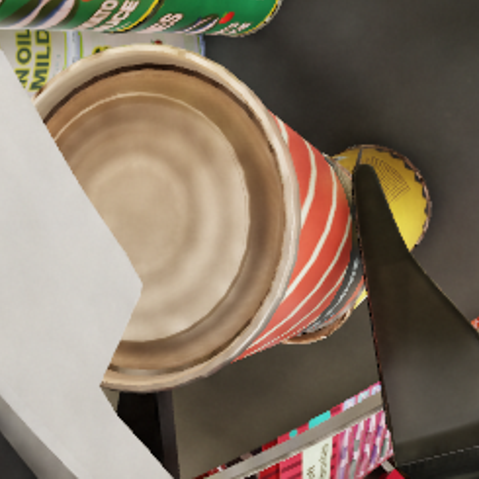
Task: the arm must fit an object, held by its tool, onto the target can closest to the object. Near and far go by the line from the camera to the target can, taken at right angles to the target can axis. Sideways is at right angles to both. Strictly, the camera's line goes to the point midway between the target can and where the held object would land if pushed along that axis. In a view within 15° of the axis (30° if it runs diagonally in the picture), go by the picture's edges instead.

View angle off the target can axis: 34 degrees
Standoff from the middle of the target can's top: 19 mm
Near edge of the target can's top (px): (342, 227)
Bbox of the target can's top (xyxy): [205, 185, 358, 345]
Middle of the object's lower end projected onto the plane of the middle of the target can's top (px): (310, 223)
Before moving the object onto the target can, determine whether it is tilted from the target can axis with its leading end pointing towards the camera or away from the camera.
Away
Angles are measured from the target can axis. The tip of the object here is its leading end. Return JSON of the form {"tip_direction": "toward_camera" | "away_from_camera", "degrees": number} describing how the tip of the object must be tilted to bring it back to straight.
{"tip_direction": "toward_camera", "degrees": 20}
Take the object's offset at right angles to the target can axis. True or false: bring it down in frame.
True
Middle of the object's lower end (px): (280, 240)
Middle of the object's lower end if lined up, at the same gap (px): (246, 288)
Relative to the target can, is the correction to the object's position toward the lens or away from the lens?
Away from the lens
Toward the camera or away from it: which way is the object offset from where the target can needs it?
Toward
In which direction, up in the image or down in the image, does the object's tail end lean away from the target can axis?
Up
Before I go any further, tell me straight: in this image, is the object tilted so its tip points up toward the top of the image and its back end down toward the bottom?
No
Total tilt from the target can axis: 22 degrees
